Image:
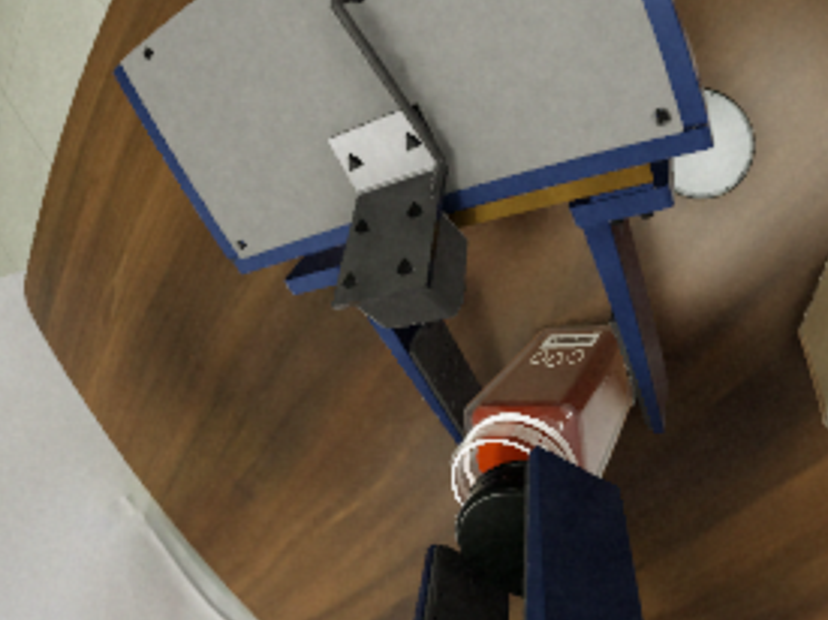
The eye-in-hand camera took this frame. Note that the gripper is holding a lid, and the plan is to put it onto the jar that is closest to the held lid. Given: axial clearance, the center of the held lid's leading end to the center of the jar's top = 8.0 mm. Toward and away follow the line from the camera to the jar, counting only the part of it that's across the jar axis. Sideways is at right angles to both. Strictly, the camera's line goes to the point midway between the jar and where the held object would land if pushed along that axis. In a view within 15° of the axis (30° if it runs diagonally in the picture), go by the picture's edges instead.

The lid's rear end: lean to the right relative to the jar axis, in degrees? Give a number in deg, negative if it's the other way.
3

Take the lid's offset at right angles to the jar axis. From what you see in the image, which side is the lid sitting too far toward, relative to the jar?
The right
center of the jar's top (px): (504,490)
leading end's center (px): (537,520)
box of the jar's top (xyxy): [450, 437, 561, 538]
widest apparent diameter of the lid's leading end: 146 px
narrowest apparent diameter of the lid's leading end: 110 px
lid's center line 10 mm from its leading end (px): (526,542)
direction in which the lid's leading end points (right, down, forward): [0.35, -0.31, 0.88]
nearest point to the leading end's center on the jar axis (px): (494,504)
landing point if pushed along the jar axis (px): (545,505)
